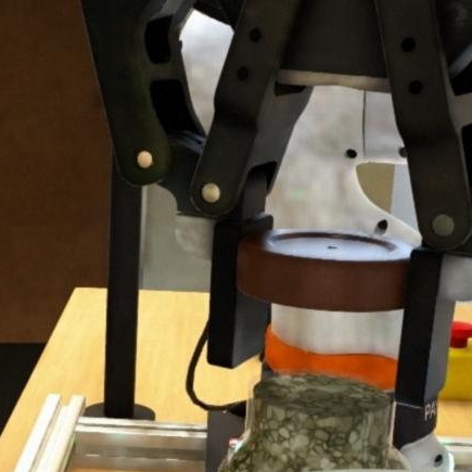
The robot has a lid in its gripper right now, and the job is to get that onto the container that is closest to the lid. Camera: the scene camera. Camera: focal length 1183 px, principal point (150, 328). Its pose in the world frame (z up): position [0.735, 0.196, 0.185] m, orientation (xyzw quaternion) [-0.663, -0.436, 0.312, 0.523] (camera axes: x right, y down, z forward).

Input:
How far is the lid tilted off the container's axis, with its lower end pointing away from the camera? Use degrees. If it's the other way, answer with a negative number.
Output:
-1
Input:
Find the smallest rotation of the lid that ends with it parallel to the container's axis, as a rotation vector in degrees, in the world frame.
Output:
[0, 1, 0]
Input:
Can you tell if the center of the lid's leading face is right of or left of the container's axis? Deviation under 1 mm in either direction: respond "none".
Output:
none
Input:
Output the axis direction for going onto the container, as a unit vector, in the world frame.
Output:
[0.00, 0.00, -1.00]
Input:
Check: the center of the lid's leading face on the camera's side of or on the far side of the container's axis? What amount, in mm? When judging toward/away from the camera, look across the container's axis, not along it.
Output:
2 mm to the camera's side
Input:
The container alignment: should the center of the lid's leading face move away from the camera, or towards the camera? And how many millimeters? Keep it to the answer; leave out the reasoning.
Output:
2 mm away
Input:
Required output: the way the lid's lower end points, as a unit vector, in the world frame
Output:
[0.01, -0.01, -1.00]
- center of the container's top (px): (321, 388)
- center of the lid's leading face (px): (328, 291)
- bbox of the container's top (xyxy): [248, 367, 396, 413]
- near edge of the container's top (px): (319, 412)
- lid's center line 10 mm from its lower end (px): (331, 250)
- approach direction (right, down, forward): [-0.04, 0.96, 0.26]
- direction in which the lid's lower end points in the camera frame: [-0.04, 0.97, 0.24]
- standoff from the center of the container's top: 26 mm
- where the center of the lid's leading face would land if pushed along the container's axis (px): (320, 391)
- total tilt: 1 degree
